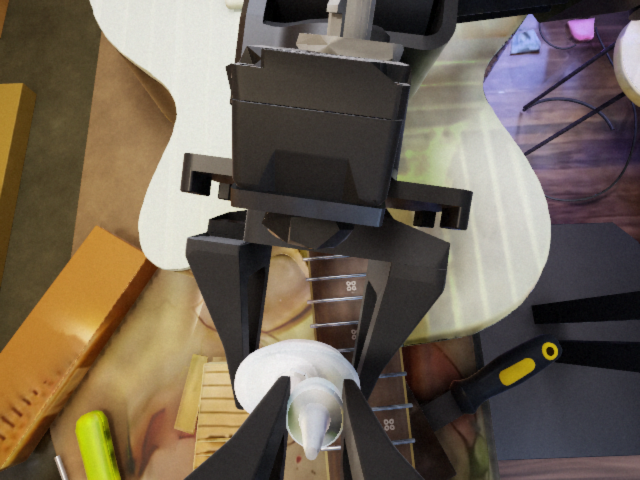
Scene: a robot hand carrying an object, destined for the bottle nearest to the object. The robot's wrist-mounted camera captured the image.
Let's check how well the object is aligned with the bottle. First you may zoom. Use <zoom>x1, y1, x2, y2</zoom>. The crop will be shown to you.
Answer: <zoom>230, 320, 380, 470</zoom>
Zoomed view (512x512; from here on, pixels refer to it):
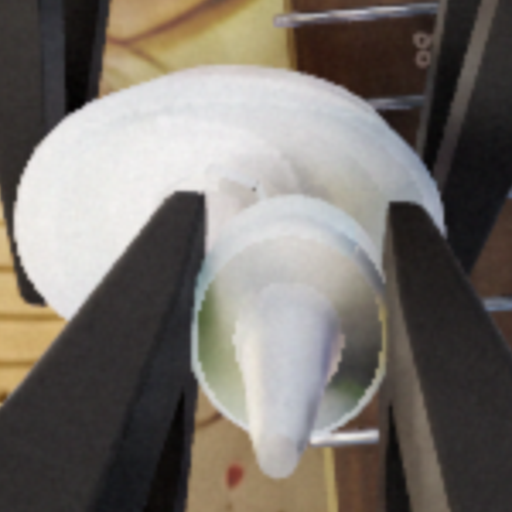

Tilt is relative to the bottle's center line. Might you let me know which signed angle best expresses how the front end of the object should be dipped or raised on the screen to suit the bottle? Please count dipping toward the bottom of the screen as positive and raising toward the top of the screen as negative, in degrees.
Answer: +4°

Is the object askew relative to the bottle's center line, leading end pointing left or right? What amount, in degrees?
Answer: 1° right

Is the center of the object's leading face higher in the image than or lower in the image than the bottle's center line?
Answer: lower

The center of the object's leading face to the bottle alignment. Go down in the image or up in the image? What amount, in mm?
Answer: 3.6 mm up
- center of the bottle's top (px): (209, 243)
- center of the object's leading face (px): (292, 295)
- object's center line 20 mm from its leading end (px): (285, 370)
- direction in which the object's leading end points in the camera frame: [0.01, 0.19, 0.98]
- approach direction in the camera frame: [0.00, 0.25, 0.97]

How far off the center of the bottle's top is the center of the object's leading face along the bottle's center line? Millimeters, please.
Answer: Hard to tell from nearly end-on: probably 0 to 10 mm. A side view would help.
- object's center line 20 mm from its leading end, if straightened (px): (288, 350)
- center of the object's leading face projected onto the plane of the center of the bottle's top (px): (293, 286)
